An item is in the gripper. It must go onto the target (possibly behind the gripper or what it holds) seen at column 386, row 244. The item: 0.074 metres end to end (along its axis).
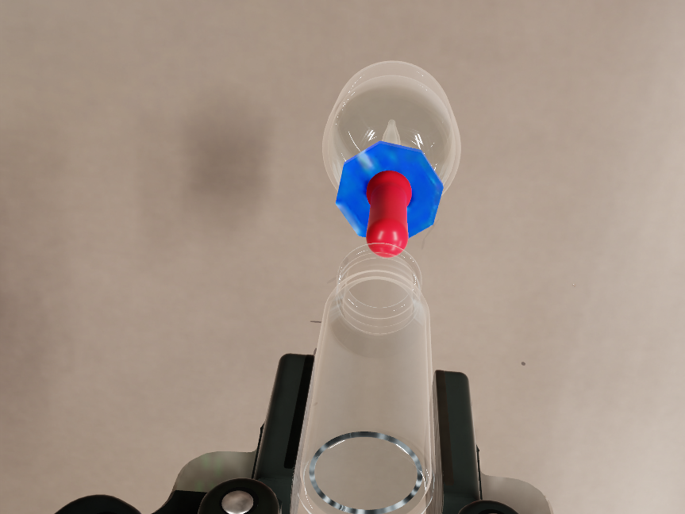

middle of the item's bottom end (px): (379, 278)
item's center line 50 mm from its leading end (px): (371, 401)
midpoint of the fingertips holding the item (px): (371, 398)
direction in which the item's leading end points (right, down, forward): [0.01, -0.47, 0.88]
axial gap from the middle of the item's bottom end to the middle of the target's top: 15.9 mm
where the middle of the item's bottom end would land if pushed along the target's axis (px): (380, 252)
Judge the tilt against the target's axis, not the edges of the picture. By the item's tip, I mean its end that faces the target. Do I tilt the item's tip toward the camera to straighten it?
No.
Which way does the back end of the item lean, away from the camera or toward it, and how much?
Away from the camera, 3 degrees.
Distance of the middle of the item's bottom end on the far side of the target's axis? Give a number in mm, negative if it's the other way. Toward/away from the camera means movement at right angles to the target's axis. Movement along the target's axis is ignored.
2.9
